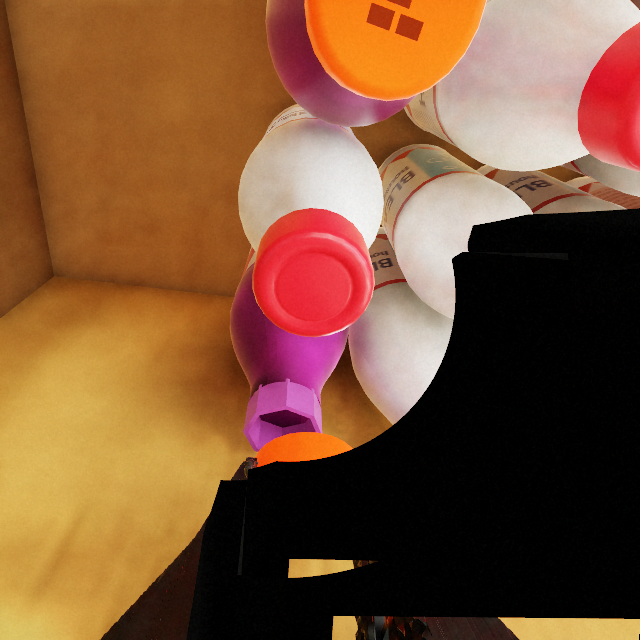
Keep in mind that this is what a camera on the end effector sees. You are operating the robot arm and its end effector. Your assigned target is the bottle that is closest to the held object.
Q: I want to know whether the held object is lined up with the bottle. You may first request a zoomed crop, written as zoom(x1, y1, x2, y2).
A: zoom(160, 340, 410, 590)
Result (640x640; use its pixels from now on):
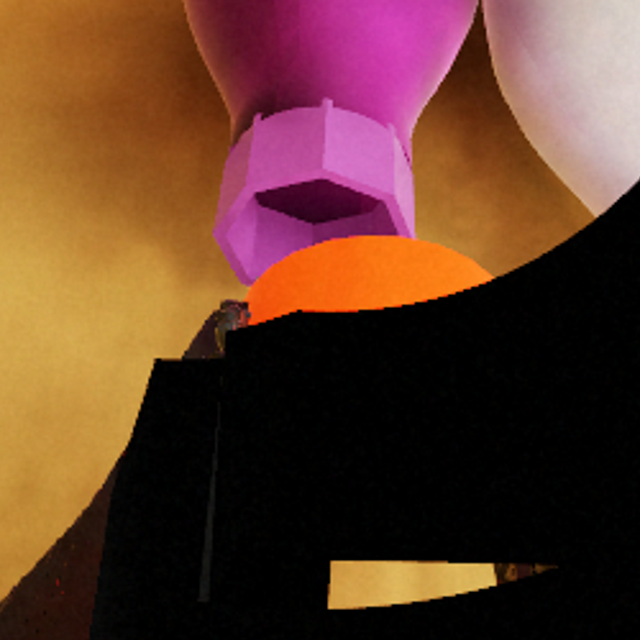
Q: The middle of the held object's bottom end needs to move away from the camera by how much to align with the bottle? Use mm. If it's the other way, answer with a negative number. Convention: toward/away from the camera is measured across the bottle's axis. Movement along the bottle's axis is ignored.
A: 1.8
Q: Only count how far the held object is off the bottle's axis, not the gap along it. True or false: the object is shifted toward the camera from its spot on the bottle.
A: True
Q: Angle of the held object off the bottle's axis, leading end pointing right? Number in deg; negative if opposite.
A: 0
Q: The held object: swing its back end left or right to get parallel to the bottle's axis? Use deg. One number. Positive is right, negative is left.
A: 0
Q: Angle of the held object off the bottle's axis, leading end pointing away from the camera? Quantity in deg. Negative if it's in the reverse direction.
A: -1
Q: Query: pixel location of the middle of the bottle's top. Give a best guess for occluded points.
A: (315, 240)
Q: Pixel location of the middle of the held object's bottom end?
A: (375, 326)
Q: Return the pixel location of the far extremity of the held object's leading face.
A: (370, 404)
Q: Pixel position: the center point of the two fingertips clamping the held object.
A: (373, 347)
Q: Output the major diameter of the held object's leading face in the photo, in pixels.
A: 271 px
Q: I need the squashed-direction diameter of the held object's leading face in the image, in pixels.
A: 168 px
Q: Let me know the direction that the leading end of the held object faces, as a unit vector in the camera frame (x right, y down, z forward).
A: [-0.02, -0.56, 0.83]
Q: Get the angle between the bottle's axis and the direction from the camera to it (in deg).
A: 49°
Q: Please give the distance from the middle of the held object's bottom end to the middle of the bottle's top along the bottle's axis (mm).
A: 13.4 mm
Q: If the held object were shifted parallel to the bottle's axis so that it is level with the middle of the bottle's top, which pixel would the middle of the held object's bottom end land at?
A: (375, 231)
